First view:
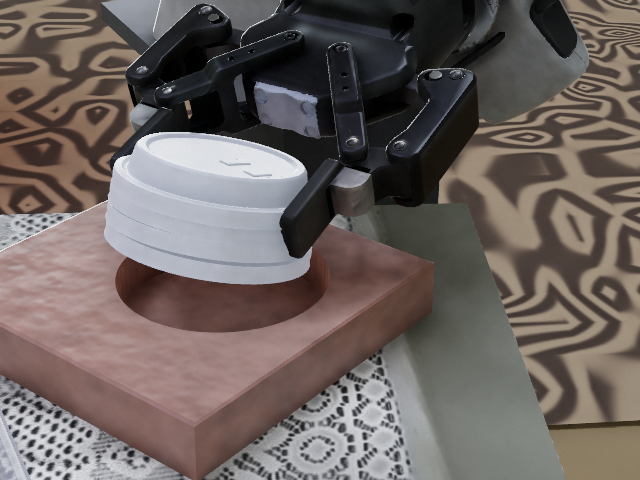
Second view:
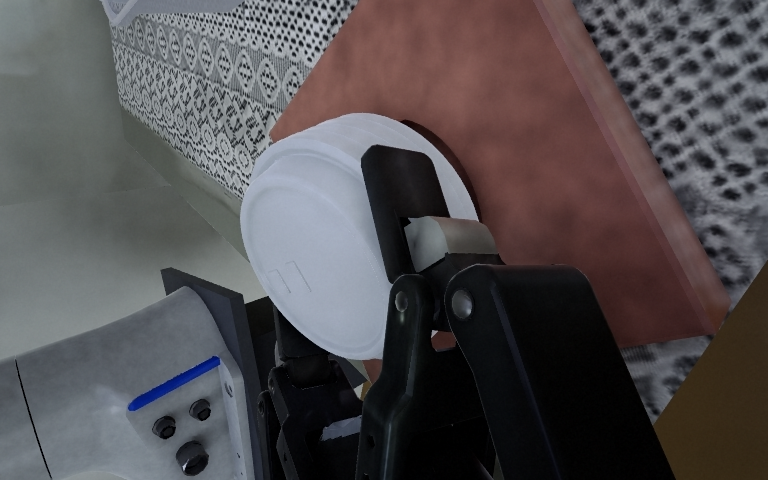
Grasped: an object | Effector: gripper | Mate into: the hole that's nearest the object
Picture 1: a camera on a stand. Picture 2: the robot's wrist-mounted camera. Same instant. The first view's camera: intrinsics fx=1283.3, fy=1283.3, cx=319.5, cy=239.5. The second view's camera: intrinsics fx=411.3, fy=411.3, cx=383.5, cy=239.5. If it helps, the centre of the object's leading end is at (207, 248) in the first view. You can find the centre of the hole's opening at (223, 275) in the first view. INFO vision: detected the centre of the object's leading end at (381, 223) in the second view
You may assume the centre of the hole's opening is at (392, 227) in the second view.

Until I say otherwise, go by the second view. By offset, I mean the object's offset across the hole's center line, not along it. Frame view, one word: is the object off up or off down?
up
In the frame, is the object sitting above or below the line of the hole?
Above
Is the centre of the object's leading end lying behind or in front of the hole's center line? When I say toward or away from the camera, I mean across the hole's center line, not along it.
In front
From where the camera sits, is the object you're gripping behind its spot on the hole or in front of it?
In front
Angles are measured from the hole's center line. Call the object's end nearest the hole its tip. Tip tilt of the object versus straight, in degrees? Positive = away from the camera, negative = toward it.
+3°
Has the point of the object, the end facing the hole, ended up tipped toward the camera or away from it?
Away from it
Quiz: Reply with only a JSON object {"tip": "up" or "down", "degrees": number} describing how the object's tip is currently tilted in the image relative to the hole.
{"tip": "up", "degrees": 16}
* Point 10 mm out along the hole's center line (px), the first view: (222, 253)
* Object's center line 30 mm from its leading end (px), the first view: (219, 176)
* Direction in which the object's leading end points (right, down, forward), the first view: [-0.18, 0.95, 0.27]
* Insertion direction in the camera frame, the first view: [-0.01, 0.88, 0.48]
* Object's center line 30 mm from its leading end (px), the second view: (328, 262)
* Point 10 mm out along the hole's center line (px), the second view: (374, 232)
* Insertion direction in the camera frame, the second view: [0.72, -0.22, 0.66]
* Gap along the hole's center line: 10.5 mm
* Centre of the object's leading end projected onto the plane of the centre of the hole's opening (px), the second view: (401, 217)
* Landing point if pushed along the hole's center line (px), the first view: (208, 271)
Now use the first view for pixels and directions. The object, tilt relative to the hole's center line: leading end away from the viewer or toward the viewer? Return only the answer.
Toward
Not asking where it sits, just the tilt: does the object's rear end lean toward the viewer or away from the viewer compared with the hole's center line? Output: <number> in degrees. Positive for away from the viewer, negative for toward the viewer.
+12
